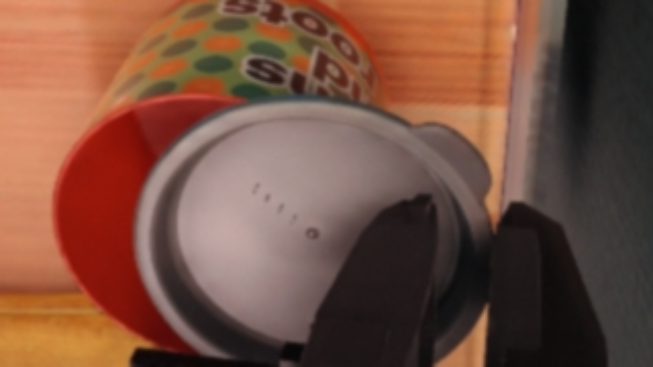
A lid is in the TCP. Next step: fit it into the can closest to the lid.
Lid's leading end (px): (315, 237)
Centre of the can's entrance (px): (213, 238)
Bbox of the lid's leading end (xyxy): [169, 107, 465, 351]
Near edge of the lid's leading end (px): (351, 112)
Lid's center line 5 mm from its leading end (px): (312, 253)
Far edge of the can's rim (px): (187, 354)
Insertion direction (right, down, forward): [0.11, -0.46, 0.88]
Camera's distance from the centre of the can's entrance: 19.0 cm
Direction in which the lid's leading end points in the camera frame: [0.11, -0.45, 0.89]
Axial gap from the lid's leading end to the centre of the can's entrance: 1.4 mm
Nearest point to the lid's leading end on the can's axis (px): (211, 243)
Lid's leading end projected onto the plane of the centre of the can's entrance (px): (316, 233)
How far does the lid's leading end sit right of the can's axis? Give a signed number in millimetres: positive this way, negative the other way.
18.7
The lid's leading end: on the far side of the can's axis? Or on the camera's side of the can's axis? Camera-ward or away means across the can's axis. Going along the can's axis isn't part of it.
Camera's side
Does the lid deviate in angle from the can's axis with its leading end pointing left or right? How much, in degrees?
0 degrees
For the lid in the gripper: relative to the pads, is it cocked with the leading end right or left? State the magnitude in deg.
5 degrees left
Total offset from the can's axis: 20.1 mm
